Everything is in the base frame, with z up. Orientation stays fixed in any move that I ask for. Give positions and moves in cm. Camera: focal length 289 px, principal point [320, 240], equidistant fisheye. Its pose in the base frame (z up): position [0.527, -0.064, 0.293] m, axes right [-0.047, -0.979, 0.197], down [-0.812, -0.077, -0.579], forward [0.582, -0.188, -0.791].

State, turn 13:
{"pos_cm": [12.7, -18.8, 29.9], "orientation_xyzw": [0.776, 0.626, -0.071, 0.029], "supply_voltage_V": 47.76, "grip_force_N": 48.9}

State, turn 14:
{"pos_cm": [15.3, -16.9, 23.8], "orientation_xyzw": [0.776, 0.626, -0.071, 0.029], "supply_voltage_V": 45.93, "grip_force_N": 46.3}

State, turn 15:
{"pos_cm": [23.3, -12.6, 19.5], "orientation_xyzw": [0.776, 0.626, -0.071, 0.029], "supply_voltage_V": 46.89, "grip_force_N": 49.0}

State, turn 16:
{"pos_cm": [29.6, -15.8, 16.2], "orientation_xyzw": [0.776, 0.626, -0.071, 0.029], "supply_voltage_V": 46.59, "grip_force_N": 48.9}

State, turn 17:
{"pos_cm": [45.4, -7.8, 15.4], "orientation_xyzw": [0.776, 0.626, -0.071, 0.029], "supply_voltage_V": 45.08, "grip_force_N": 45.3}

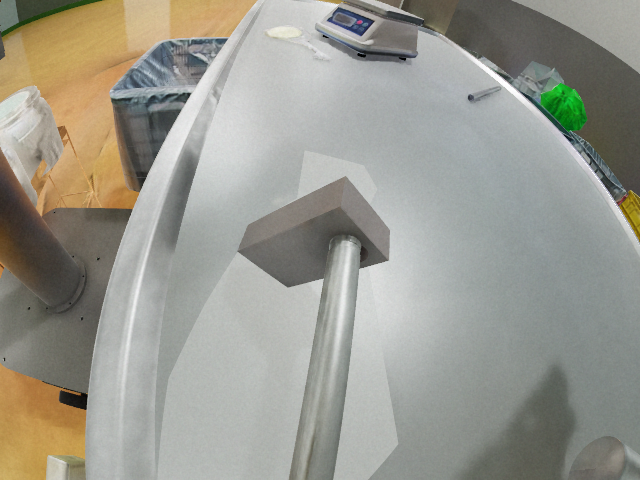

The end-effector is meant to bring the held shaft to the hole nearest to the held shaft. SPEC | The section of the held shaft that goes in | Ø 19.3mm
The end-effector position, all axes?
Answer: [45.4, -7.8, 15.4]
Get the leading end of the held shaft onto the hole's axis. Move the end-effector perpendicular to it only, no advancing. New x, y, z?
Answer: [45.3, -8.4, 14.5]
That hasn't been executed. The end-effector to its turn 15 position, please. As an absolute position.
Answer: [23.3, -12.6, 19.5]
